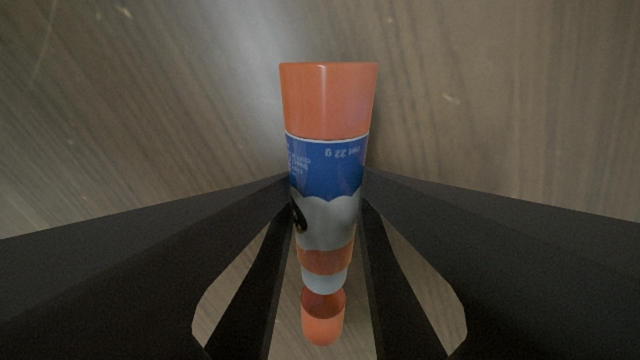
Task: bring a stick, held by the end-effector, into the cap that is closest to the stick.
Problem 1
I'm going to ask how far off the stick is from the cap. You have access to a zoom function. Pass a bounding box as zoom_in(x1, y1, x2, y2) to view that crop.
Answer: zoom_in(190, 50, 500, 360)
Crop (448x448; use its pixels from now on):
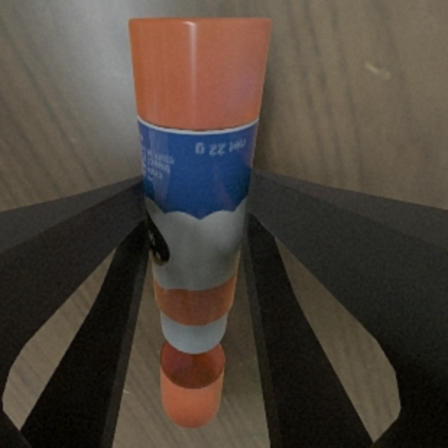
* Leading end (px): x=193, y=320
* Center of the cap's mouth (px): x=192, y=355
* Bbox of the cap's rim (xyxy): [161, 329, 222, 386]
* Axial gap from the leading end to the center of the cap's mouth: 22.9 mm
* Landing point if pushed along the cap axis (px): x=192, y=363

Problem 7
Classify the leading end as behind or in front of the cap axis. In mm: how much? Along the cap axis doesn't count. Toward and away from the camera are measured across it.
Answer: In front, 3.4 mm

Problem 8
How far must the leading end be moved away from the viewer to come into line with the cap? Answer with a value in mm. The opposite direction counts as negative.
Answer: 3.4

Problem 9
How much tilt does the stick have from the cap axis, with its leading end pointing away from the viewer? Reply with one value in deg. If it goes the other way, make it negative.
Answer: 11

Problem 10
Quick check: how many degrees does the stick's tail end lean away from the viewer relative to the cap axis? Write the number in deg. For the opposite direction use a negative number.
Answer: -11

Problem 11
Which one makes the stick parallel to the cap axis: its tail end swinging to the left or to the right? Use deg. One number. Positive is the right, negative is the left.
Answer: 0
